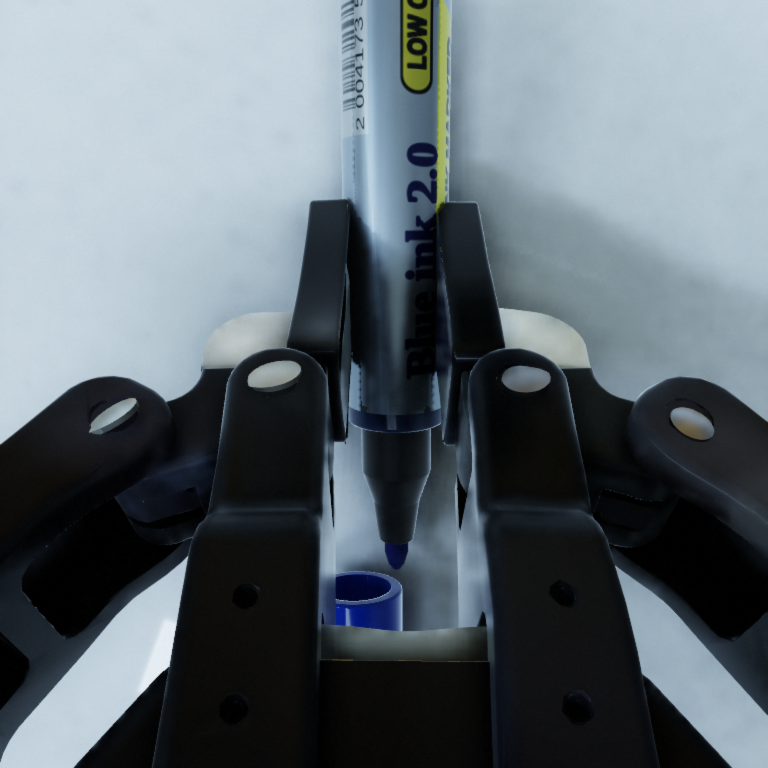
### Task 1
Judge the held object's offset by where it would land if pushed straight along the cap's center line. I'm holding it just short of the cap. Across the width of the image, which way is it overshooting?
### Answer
To the right.

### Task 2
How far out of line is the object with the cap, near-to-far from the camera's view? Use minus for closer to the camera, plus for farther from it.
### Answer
+3.0 mm

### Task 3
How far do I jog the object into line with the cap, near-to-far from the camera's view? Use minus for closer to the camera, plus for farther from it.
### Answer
-3.0 mm

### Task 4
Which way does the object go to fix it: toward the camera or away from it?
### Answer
Toward the camera, 3.0 mm.

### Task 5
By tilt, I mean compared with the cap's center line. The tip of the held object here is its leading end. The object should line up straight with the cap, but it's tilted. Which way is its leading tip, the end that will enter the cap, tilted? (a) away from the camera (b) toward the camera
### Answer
a

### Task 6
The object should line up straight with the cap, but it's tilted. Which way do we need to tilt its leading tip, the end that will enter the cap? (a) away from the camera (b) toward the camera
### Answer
b
